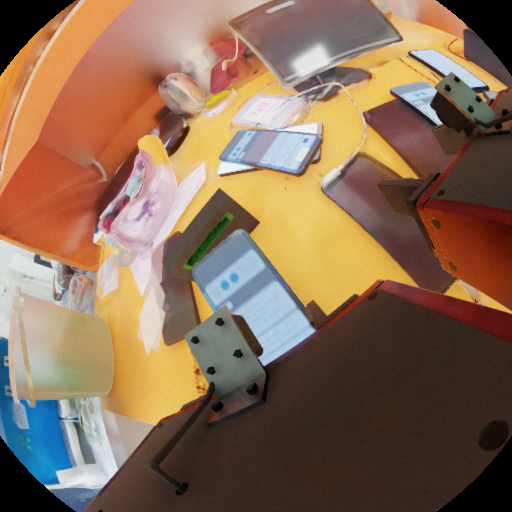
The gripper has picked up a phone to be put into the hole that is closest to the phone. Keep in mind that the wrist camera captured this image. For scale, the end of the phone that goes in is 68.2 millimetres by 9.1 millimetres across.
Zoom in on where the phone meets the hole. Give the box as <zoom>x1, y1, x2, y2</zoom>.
<zoom>110, 130, 350, 370</zoom>
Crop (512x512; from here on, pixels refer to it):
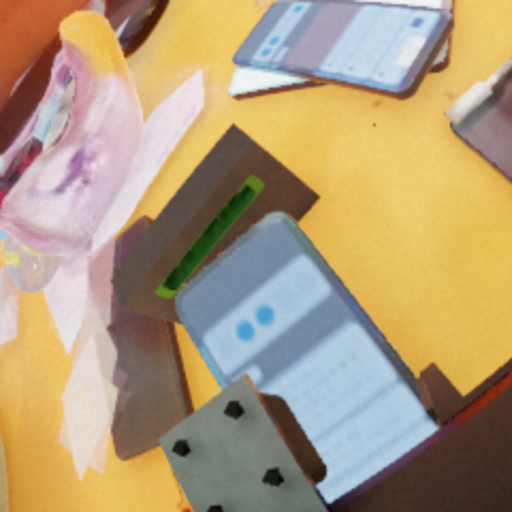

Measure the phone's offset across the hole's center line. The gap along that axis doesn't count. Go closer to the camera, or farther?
Farther.

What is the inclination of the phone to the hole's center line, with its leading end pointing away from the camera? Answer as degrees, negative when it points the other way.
-14

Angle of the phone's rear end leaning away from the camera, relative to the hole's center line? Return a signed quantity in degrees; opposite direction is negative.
14

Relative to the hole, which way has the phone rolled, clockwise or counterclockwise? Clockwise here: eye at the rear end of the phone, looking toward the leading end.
Clockwise

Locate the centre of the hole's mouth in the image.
(208, 239)

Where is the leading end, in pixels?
(225, 254)

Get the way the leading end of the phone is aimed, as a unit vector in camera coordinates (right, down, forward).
[-0.56, -0.75, 0.35]

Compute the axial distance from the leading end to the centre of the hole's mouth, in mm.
30.3 mm

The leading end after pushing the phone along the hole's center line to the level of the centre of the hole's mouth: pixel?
(198, 217)
